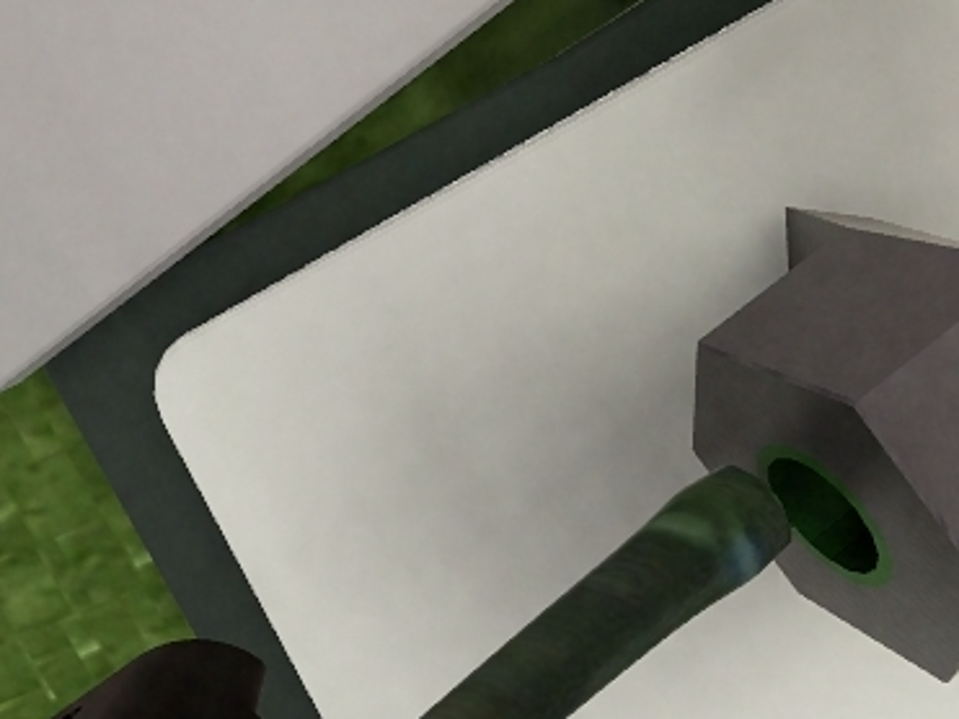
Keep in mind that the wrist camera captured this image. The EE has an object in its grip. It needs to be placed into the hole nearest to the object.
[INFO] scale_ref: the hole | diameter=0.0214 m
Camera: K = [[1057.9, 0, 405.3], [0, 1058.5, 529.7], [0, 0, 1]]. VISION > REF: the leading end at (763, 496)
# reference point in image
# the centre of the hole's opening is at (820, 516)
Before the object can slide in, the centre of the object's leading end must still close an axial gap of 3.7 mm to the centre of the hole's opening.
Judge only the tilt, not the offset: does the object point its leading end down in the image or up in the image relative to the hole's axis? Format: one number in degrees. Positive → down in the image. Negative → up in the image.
-1
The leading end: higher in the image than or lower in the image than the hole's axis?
Higher
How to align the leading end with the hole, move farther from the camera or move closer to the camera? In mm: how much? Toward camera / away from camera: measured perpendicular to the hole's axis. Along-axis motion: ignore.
Closer, 2 mm
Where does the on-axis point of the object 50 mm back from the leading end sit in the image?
(508, 702)
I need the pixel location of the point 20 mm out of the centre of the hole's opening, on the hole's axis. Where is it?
(717, 597)
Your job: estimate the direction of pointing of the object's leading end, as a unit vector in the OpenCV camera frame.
[0.79, -0.61, 0.09]
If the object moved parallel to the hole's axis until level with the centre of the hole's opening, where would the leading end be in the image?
(781, 481)
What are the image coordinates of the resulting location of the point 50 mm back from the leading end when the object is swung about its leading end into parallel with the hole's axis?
(505, 699)
